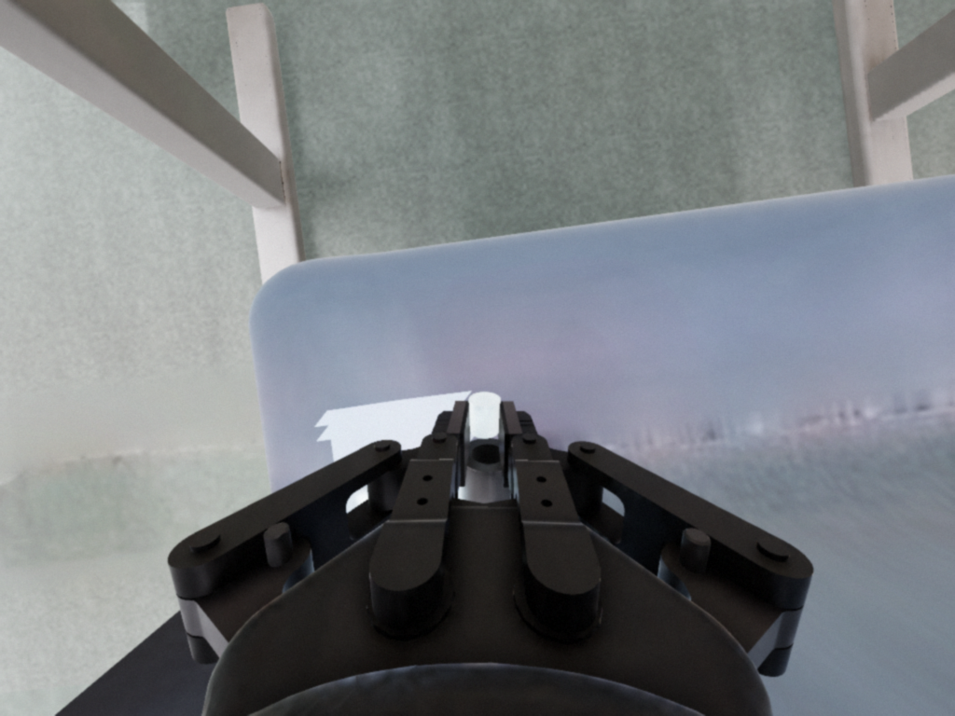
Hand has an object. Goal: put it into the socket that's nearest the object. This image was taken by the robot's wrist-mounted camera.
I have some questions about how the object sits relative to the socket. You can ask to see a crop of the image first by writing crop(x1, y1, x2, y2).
crop(420, 380, 530, 490)
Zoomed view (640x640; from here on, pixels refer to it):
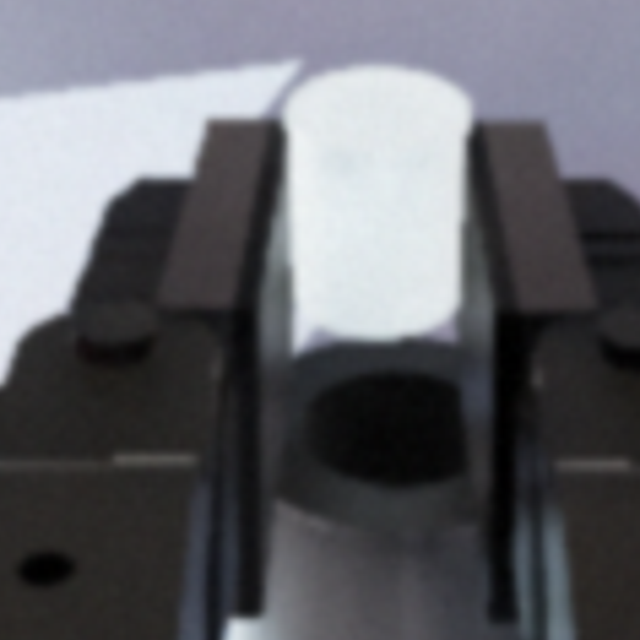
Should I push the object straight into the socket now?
Not yet. Move the object 1.9 mm right and 8.1 mm closer to the camera. Then slide it straight in.
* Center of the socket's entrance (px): [398, 426]
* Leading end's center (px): [377, 297]
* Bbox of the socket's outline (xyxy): [301, 371, 495, 486]
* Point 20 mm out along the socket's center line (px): [402, 200]
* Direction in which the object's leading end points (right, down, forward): [0.00, 0.94, 0.33]
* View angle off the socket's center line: 55.4°
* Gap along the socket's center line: 6.6 mm
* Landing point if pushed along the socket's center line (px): [376, 367]
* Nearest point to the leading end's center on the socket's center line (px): [399, 353]
